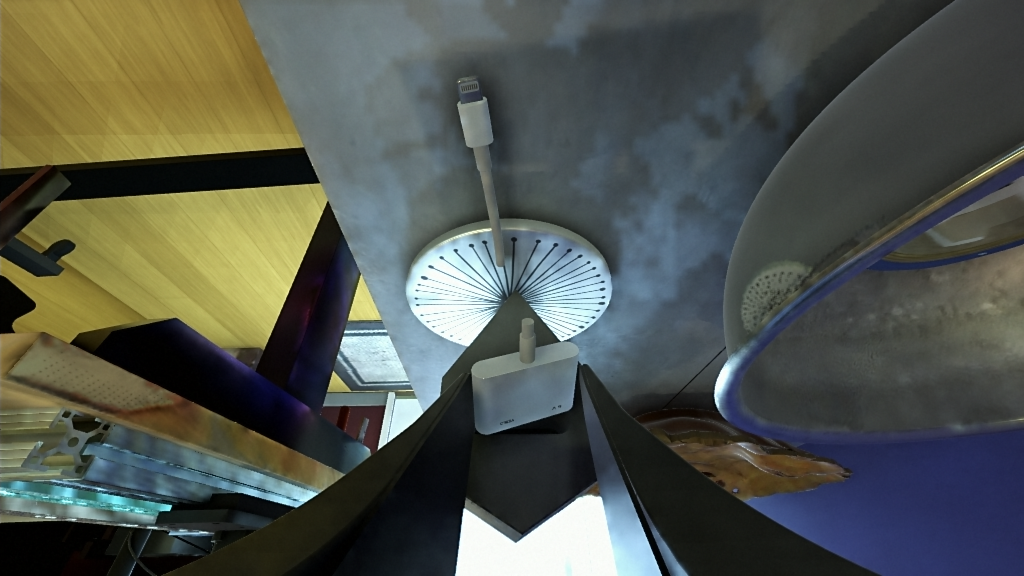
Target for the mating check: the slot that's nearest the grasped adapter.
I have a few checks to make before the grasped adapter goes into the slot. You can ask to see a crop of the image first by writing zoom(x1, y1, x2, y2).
zoom(440, 290, 620, 470)
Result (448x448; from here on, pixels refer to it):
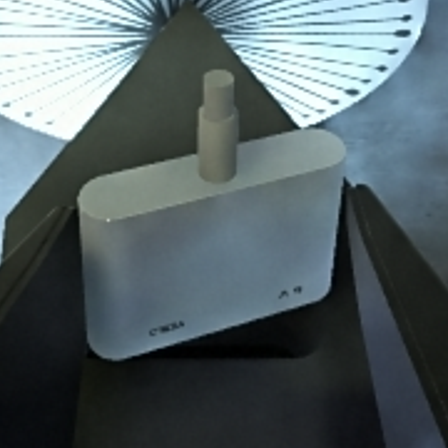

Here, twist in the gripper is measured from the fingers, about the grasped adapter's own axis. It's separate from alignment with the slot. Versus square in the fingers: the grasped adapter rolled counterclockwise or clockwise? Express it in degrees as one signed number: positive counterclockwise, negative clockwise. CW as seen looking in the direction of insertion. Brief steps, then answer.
Across its leading end, its midline runs from [88, 343] to [326, 274]
Square in the fingers, that would run from [84, 302] to [341, 312]
So it's rolled about 23° counterclockwise
Answer: 23

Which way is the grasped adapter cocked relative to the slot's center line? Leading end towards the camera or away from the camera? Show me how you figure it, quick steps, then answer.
If it were straight, the grasped adapter would be seen about 19° from end-on
It's seen about 42° from end-on
Its rear end leans 42 - 19 = 23° away from the camera, so its leading end points towards the camera
Answer: towards

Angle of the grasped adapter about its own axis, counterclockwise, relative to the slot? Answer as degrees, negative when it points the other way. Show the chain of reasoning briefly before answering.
Across its leading end, its midline runs from [88, 343] to [326, 274]
Matched to the slot, that would run from [84, 309] to [340, 305]
So it's rolled about 19° counterclockwise
Answer: 19

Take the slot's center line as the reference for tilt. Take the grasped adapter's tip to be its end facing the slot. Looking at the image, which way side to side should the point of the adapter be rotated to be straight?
Left

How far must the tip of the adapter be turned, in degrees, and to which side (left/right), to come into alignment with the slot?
6 degrees, left

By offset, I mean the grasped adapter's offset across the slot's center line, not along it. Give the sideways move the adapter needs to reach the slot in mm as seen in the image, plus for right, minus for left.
-1.7 mm

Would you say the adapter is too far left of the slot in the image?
No

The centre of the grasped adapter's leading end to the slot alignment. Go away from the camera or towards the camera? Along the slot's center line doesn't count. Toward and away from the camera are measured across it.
towards
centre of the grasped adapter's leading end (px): [212, 307]
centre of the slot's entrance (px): [197, 326]
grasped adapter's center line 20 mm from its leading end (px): [215, 205]
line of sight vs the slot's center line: 18 deg
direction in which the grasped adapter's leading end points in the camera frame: [-0.01, 0.87, 0.49]
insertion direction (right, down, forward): [-0.04, 0.61, 0.79]
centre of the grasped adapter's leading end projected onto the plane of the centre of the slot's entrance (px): [209, 322]
